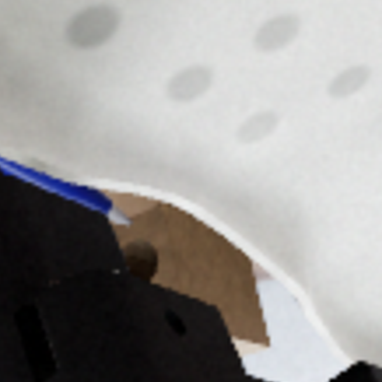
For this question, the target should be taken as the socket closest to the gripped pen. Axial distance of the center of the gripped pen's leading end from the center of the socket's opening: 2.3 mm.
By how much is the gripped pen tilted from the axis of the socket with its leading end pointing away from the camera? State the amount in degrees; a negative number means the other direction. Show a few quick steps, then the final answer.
If it were straight, the gripped pen would be seen about 35° from end-on
It's seen about 49° from end-on
Its rear end leans 49 - 35 = 14° farther from the camera, so its leading end points closer to the camera
So: -14
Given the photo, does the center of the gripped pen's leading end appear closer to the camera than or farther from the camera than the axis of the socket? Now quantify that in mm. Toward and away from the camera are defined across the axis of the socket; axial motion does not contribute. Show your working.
Leading end at (129, 222), socket at (137, 263)
Gap along the axis ≈ 2.3 mm
Pushed straight in, it lands at (135, 224)
Its miss has a component of 13.8 px farther from the camera
Scale that way ≈ 4.04 px/mm
Offset = 13.8 / 4.04 = 3.4 mm
So: farther, 3.4 mm
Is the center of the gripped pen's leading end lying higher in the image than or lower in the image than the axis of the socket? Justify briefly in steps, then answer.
Leading end at (129, 222), socket at (137, 263)
Gap along the axis ≈ 2.3 mm
Pushed straight in, it lands at (135, 224)
Its miss has a component of 35.8 px up in the image
Scale that way ≈ 4.92 px/mm
Offset = 35.8 / 4.92 = 7.3 mm
So: higher
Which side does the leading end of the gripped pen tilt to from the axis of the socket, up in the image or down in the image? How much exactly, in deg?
down, 7 degrees
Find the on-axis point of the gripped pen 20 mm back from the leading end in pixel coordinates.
(60, 184)
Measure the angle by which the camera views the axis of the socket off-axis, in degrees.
34 degrees
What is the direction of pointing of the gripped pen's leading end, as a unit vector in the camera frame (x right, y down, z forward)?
[0.67, 0.43, 0.61]
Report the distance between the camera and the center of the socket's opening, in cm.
22.3 cm
